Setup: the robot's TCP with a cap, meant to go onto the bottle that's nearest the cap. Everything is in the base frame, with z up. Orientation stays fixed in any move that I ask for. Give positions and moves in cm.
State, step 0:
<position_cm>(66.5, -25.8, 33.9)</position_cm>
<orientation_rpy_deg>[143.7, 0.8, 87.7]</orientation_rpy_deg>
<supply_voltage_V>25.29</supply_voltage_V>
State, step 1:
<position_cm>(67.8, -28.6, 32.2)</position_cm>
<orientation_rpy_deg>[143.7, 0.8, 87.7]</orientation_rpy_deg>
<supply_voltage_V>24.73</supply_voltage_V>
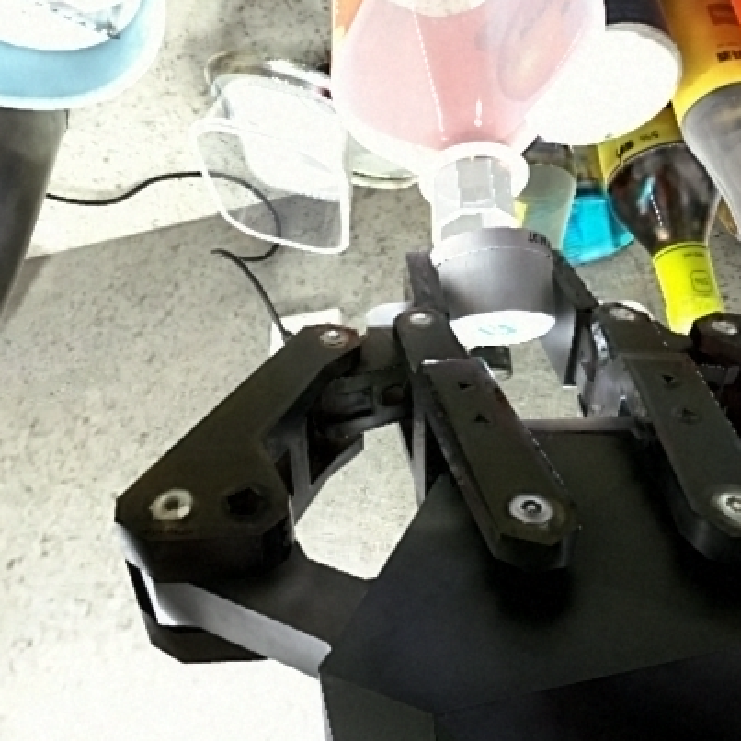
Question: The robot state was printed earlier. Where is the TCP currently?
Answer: (67.8, -28.6, 32.2)

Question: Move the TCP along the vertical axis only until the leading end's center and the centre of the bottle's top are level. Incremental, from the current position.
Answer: (0.0, 0.0, -1.5)

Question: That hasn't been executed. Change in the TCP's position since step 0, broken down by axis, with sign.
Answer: (1.3, -2.8, -1.7)

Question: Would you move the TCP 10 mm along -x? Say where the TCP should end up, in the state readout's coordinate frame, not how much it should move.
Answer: (66.8, -28.6, 32.2)
